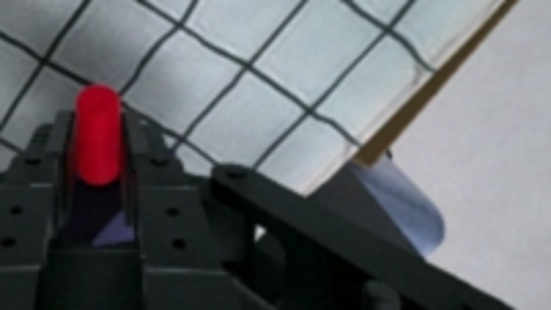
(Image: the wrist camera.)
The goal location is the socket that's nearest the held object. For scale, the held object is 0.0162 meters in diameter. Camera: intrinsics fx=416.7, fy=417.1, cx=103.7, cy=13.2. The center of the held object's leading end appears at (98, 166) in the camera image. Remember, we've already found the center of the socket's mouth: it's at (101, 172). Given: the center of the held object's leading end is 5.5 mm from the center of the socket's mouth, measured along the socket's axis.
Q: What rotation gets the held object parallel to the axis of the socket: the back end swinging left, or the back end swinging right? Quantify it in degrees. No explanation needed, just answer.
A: 1° left

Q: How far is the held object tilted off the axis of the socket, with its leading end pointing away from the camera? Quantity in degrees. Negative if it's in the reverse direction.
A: 16

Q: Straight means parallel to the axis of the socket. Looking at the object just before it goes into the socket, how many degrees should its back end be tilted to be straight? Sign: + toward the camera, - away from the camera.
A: -16°

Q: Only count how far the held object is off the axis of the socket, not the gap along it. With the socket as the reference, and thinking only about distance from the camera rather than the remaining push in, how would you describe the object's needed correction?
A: Further from the camera

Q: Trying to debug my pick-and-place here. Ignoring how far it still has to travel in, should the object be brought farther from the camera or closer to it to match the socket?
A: Farther
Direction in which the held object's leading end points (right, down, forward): [0.00, 0.82, 0.57]
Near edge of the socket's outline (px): (102, 190)

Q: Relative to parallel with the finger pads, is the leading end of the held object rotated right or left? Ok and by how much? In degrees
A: 1° right
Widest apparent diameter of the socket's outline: 49 px
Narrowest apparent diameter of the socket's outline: 33 px
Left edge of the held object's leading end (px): (77, 166)
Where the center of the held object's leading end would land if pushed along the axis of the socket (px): (99, 177)
